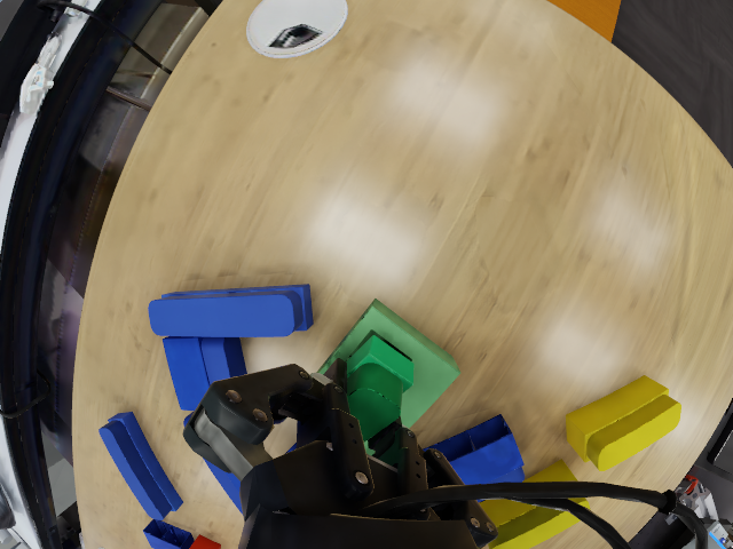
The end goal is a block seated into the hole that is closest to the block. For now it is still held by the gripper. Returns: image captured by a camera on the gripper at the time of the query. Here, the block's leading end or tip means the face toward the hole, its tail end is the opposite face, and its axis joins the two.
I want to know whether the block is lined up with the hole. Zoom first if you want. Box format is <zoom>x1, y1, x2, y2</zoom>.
<zoom>250, 250, 440, 440</zoom>
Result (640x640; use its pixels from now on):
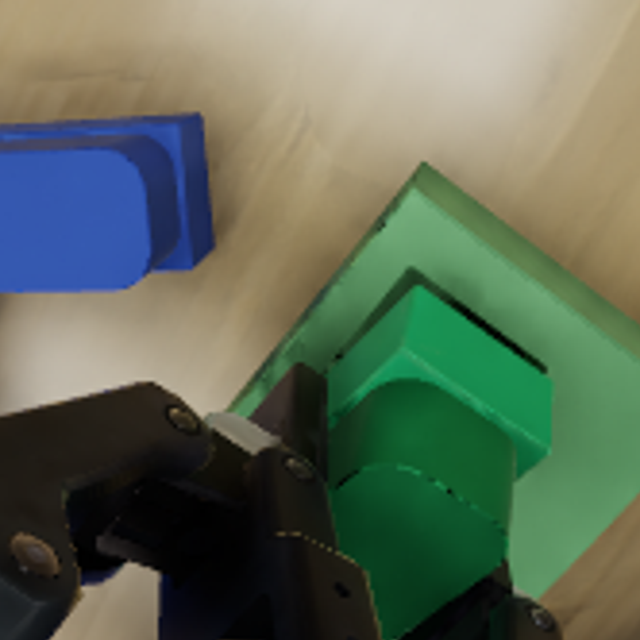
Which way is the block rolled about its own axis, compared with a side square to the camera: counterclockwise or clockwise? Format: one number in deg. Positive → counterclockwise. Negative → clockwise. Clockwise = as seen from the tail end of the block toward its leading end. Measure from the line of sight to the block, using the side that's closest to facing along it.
-27
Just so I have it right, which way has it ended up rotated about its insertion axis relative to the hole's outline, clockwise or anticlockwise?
Clockwise
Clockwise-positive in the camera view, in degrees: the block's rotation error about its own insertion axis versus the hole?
2°
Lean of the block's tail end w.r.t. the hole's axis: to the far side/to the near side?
Far side
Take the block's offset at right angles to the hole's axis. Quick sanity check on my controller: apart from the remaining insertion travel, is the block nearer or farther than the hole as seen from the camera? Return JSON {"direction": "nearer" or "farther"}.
{"direction": "nearer"}
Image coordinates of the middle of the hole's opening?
[376, 440]
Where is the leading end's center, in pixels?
[378, 434]
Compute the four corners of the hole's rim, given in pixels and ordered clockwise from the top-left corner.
[410, 264], [549, 368], [346, 593], [216, 500]
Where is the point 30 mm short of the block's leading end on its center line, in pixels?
[349, 549]
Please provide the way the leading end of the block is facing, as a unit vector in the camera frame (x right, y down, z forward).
[0.15, -0.38, 0.92]
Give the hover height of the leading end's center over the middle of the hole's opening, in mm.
11.7 mm
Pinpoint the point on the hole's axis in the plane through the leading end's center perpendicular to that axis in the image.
[370, 464]
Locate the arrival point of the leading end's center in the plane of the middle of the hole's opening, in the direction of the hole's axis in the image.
[384, 411]
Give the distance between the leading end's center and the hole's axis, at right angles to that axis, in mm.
6.5 mm
